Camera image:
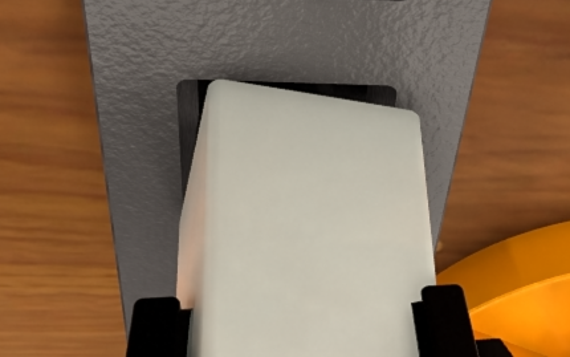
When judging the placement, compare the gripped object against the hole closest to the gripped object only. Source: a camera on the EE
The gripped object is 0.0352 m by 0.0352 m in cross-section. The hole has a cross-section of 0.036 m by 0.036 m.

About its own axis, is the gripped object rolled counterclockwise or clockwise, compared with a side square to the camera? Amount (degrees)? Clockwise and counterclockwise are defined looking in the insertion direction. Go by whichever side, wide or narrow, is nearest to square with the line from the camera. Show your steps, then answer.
Across its leading end, its midline runs from (193, 154) to (390, 181)
Square to the camera, that would run from (192, 172) to (395, 165)
So it's rolled about 14° clockwise
Final answer: Clockwise, 14°
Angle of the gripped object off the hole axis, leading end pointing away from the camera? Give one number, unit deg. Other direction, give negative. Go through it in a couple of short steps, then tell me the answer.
If it were straight, the gripped object would be seen about 44° from end-on
It's seen about 44° from end-on
Its rear end leans 44 - 44 = 0°
Final answer: 0
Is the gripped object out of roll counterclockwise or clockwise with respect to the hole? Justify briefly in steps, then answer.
Across its leading end, its midline runs from (193, 154) to (390, 181)
Matched to the hole, that would run from (192, 167) to (394, 169)
So it's rolled about 10° clockwise
Final answer: Clockwise
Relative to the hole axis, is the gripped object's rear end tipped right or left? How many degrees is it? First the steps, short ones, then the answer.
Leading end at (295, 168)
30 mm back along its center line: (298, 312)
If it were straight, that would be at (297, 310)
The difference has a component of 1.7 px right
At about 6.86 px/mm, that's 1.7 / 6.86 = 0.2 mm
Its rear end leans asin(0.2 / 30) = 0° that way
Final answer: 0°
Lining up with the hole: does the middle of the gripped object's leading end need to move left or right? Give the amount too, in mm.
Left, 1.8 mm
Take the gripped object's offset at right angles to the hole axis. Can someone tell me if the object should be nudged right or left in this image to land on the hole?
It should be nudged left.
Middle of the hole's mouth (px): (285, 163)
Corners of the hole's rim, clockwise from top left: (175, 78), (398, 85), (375, 233), (184, 232)
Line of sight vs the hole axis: 43°
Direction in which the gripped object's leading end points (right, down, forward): [-0.10, -0.63, 0.77]
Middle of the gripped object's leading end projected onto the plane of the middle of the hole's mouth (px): (295, 162)
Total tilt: 1°
